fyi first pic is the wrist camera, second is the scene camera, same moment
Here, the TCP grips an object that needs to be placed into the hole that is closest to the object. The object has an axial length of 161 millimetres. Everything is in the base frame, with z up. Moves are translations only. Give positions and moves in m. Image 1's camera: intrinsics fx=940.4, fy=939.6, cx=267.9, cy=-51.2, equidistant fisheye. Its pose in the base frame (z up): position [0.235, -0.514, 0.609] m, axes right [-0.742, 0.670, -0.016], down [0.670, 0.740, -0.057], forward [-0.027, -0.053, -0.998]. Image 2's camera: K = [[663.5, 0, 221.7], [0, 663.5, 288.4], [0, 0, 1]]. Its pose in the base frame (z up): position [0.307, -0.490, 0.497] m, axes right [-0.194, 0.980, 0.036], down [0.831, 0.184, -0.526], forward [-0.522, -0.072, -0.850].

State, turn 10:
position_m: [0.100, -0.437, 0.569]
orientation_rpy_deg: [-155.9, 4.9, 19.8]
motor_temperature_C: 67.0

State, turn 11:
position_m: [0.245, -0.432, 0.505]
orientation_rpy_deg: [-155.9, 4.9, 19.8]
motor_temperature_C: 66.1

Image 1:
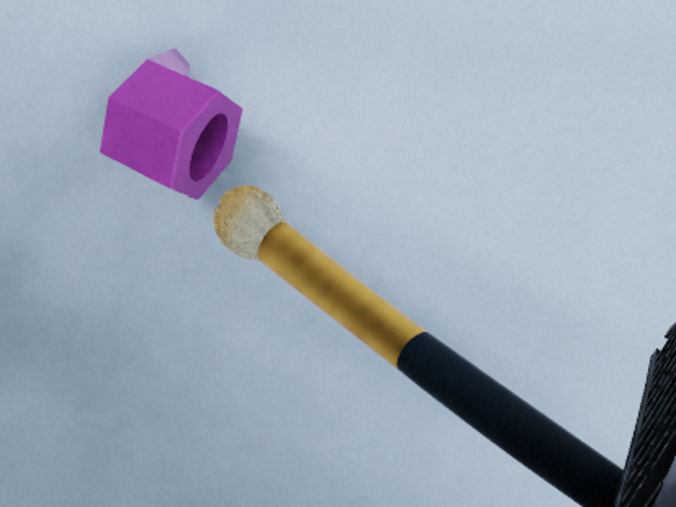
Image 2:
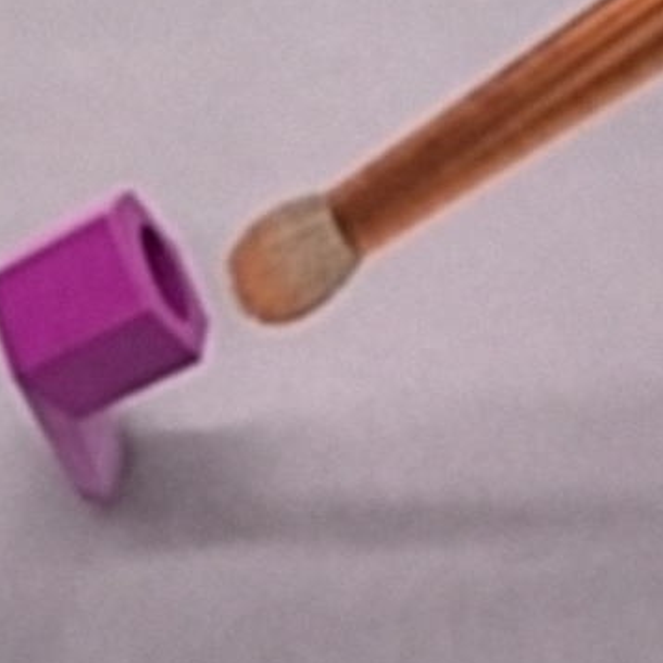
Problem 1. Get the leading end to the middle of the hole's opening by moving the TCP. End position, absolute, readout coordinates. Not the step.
[0.241, -0.442, 0.500]

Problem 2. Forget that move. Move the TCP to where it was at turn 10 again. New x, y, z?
[0.100, -0.437, 0.569]
